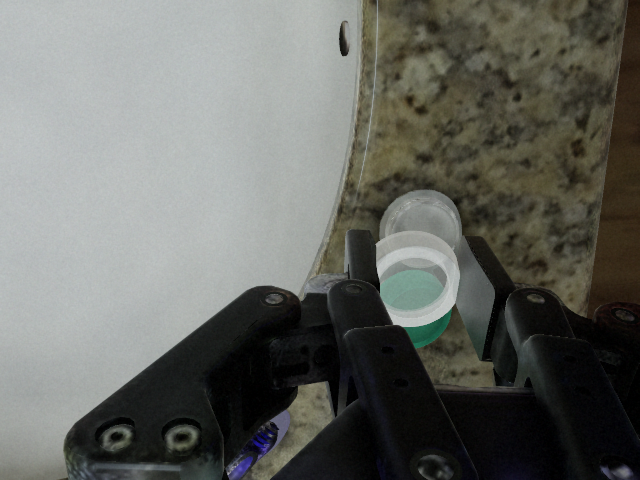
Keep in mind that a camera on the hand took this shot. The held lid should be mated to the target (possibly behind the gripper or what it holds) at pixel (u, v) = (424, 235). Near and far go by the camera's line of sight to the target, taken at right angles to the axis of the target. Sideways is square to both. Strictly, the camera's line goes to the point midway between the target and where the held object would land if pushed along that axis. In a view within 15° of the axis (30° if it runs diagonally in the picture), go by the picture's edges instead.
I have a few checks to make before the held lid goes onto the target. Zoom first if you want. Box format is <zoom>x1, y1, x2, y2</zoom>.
<zoom>290, 130, 540, 380</zoom>
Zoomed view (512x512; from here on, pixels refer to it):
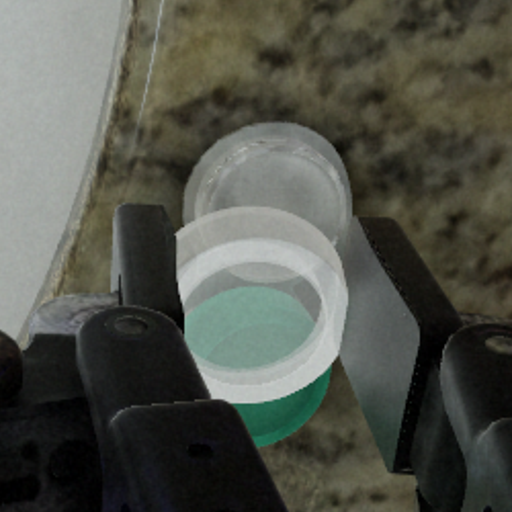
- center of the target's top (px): (274, 216)
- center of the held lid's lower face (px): (243, 295)
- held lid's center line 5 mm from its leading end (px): (247, 311)
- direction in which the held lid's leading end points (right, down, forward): [0.01, -0.46, 0.89]
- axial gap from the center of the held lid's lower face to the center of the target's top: 28.7 mm
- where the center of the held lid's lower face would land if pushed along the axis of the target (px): (206, 226)
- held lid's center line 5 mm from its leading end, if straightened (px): (251, 309)
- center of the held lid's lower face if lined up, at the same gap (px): (321, 283)

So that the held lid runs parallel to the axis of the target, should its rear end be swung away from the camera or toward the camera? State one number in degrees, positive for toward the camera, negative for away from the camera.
2

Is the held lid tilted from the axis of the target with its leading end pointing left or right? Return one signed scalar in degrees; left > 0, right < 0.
-7

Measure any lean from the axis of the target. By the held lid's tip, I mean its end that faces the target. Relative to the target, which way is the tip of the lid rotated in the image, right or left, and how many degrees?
Right, 7 degrees

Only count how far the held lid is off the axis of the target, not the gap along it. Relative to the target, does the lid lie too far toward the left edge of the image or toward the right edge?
It lies too far toward the left edge.

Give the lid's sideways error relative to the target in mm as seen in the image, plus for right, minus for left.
-11.4 mm
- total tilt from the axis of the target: 7°
